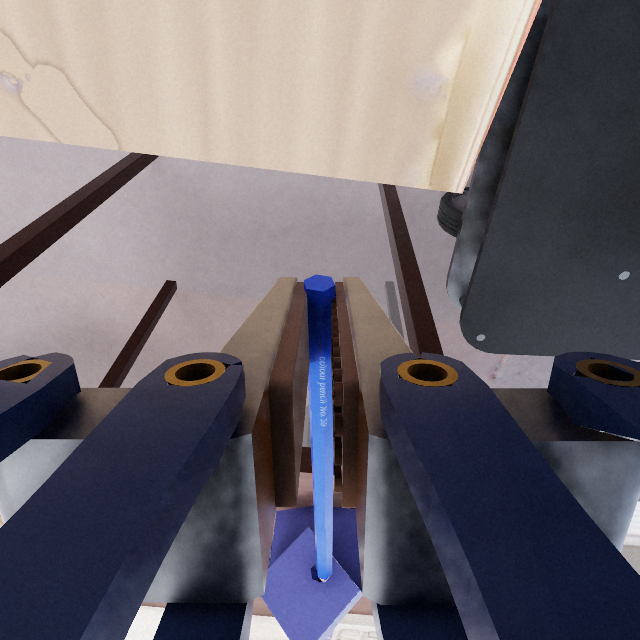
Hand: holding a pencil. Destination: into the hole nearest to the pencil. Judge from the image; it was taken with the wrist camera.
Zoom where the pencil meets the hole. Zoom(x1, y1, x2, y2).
zoom(270, 530, 370, 630)
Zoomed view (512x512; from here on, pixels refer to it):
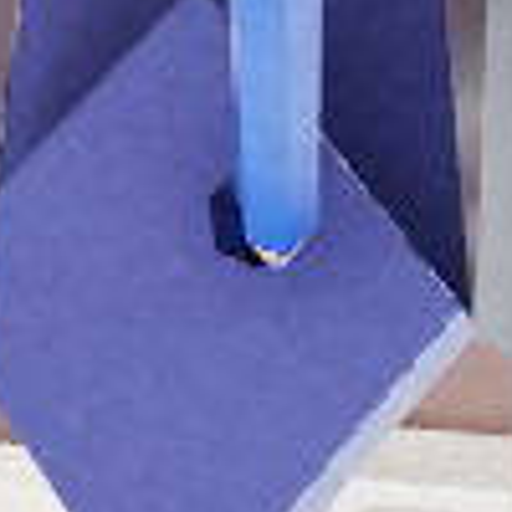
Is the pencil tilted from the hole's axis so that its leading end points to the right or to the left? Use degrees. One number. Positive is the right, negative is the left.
-8
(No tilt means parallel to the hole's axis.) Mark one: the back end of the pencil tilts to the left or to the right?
right
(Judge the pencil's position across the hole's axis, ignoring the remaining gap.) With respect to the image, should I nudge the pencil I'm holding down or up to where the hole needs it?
up
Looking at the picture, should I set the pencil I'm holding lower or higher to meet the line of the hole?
higher
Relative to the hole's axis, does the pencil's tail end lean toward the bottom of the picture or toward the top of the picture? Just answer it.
up
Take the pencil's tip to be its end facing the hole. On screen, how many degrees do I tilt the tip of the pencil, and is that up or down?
15°, up
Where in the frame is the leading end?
(278, 265)
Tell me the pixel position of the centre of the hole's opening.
(249, 215)
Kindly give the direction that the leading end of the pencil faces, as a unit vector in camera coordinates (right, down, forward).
[0.01, 0.80, 0.60]
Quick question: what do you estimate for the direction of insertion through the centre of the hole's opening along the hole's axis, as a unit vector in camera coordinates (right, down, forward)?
[0.15, 0.61, 0.78]
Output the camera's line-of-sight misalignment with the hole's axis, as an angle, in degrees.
10°
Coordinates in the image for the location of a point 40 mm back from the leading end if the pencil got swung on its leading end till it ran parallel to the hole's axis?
(205, 218)
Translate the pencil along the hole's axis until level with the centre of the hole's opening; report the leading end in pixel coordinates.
(280, 266)
